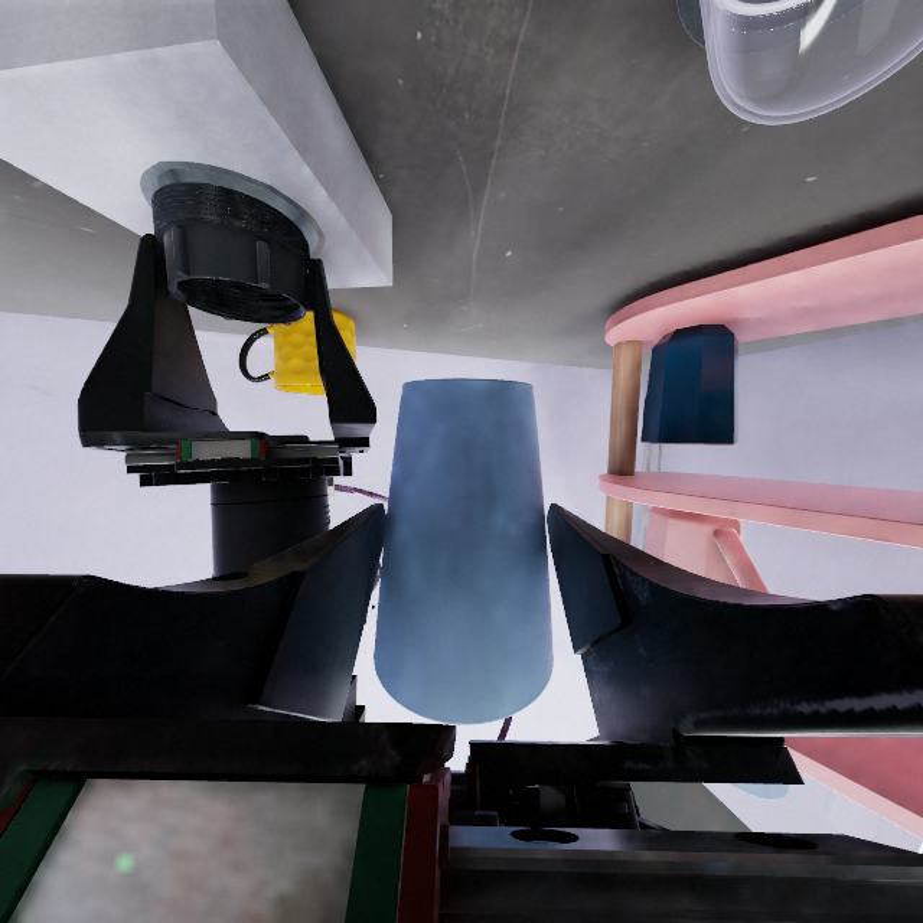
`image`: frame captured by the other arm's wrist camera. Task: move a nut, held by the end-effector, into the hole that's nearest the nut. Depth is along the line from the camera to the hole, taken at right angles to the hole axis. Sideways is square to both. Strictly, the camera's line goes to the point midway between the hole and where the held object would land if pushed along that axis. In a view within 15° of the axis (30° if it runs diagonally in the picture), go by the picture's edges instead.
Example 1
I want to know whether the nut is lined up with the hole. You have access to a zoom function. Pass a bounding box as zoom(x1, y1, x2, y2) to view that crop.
zoom(50, 130, 390, 470)
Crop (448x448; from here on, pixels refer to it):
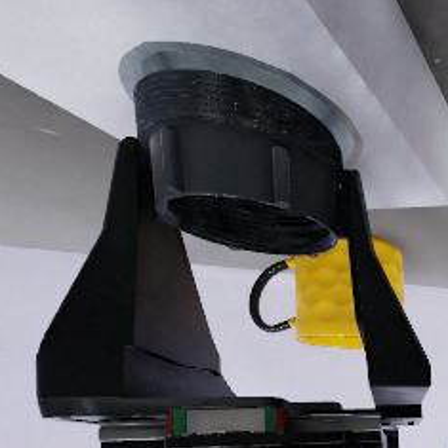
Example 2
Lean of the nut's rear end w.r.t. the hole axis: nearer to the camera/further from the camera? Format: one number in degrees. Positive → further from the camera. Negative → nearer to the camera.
-1.2
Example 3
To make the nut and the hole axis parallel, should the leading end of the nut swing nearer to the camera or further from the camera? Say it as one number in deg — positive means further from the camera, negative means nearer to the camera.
-1.2
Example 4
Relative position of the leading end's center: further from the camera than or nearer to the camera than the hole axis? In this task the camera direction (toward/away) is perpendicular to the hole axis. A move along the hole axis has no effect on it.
further
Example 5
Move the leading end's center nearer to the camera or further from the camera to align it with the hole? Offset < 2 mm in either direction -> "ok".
nearer
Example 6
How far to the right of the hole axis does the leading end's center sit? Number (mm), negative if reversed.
-2
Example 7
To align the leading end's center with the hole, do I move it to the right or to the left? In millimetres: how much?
right, 2 mm
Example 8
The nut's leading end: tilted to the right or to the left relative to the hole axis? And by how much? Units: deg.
left, 0.6°
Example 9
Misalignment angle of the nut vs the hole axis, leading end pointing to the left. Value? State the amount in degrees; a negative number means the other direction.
0.6
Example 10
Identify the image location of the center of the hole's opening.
(256, 123)
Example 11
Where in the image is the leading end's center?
(248, 131)
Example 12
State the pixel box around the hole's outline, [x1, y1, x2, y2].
[134, 51, 354, 171]
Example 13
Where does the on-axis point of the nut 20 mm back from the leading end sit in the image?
(252, 192)
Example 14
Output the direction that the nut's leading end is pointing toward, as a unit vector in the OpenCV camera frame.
[-0.01, -1.00, -0.08]
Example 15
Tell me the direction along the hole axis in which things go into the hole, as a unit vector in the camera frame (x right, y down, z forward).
[0.01, -1.00, -0.09]
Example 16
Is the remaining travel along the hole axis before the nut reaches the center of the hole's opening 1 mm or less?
yes
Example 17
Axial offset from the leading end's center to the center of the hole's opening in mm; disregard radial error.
1 mm
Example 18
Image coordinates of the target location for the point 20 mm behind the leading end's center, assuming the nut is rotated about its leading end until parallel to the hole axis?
(251, 193)
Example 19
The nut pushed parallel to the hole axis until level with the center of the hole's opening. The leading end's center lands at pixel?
(248, 129)
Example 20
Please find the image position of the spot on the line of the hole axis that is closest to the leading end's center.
(256, 125)
